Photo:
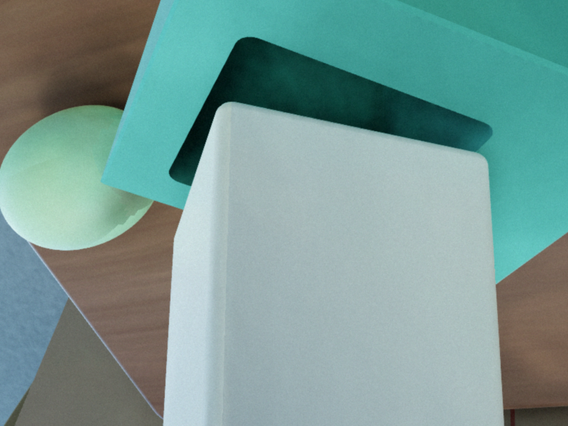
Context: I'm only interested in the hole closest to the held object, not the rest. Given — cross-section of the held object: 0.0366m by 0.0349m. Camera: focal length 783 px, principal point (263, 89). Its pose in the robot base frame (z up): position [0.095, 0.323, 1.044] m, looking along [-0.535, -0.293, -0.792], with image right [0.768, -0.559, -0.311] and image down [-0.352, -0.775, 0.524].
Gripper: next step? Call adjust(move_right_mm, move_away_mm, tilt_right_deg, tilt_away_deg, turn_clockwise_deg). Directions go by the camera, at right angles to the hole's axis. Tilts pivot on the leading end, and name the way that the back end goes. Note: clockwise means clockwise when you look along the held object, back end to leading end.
adjust(-0.6, -2.0, -5, 0, 7)

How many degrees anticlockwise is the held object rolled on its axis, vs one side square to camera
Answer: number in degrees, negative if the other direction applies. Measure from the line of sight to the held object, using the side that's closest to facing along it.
-17

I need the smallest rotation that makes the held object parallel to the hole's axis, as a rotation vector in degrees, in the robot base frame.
[-3, -4, -1]

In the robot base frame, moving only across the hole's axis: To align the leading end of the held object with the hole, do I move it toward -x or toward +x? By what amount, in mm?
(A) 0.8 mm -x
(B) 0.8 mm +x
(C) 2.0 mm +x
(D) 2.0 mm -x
B
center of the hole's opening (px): (318, 155)
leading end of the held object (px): (318, 197)
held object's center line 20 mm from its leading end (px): (318, 329)
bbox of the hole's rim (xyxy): [165, 31, 500, 247]
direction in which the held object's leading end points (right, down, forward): [0.05, -0.73, 0.68]
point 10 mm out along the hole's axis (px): (312, 212)
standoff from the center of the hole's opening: 6.1 mm
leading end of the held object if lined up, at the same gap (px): (315, 189)
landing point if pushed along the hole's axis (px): (322, 163)
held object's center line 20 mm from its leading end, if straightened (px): (305, 328)
